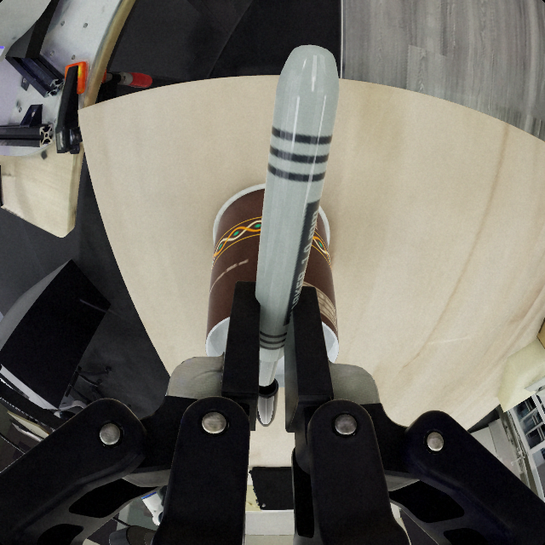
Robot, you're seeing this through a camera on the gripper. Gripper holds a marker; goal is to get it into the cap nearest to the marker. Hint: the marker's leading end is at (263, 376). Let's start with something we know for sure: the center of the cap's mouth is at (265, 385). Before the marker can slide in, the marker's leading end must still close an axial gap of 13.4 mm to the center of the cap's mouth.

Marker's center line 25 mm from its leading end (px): (268, 349)
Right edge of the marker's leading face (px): (274, 377)
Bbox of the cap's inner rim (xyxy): [255, 376, 276, 394]
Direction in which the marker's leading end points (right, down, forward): [-0.09, 0.73, 0.68]
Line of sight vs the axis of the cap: 30°

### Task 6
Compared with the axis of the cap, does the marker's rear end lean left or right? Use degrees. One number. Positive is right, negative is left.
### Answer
4

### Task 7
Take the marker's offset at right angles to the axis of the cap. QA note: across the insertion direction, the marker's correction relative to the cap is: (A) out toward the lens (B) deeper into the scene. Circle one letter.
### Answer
B

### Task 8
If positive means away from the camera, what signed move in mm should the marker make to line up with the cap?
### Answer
+3 mm

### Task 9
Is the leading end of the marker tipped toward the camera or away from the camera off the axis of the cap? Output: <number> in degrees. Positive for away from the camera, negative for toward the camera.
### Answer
7

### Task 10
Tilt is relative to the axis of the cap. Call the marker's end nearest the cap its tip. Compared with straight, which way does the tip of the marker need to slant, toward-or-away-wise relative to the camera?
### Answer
Toward the camera
